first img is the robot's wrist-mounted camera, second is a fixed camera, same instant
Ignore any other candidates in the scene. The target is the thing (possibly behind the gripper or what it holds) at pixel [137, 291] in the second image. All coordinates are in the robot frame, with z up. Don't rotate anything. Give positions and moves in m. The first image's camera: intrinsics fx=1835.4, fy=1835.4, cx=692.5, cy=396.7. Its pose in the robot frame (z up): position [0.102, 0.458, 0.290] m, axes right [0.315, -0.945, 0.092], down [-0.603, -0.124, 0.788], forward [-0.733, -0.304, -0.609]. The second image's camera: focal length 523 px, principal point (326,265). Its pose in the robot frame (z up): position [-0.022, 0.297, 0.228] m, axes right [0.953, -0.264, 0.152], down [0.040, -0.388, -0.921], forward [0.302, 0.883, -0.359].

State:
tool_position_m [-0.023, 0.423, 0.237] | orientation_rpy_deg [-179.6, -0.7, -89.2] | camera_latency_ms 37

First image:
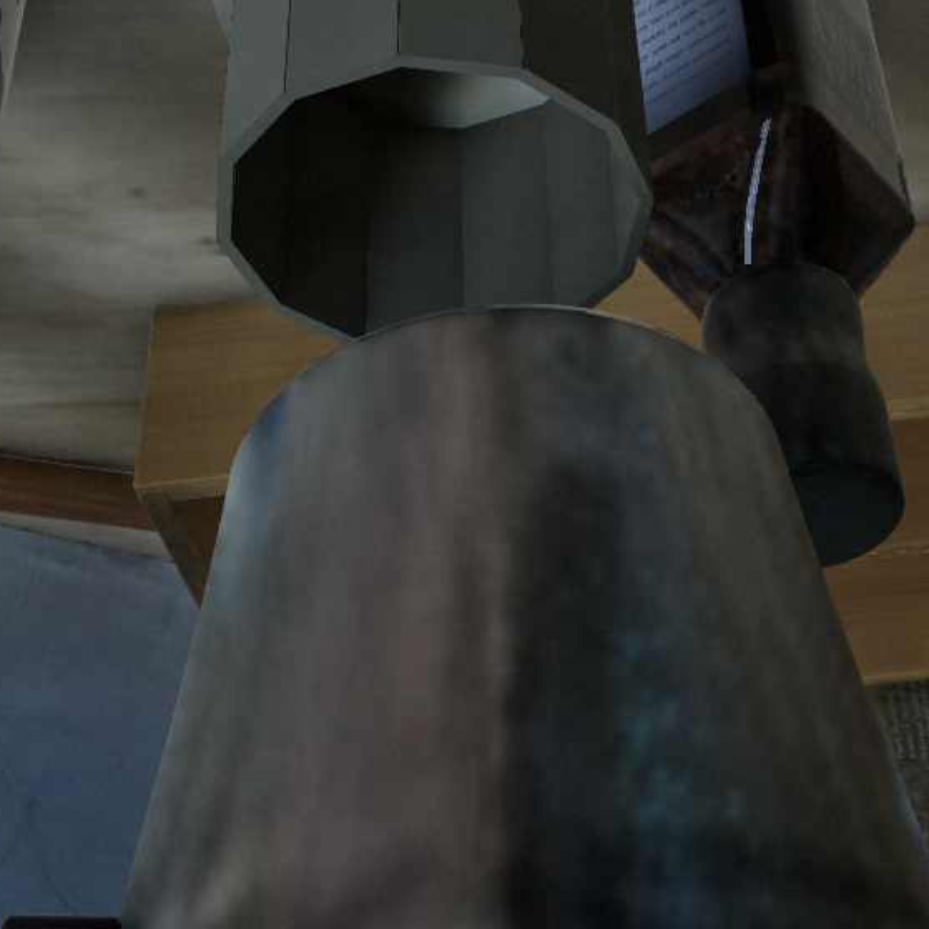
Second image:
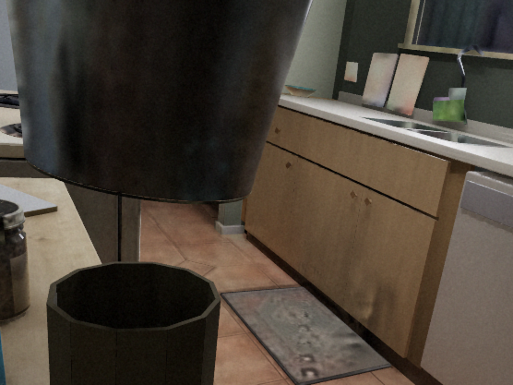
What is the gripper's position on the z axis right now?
0.237 m
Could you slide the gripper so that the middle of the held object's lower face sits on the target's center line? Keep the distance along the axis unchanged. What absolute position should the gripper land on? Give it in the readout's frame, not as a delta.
[-0.024, 0.429, 0.237]
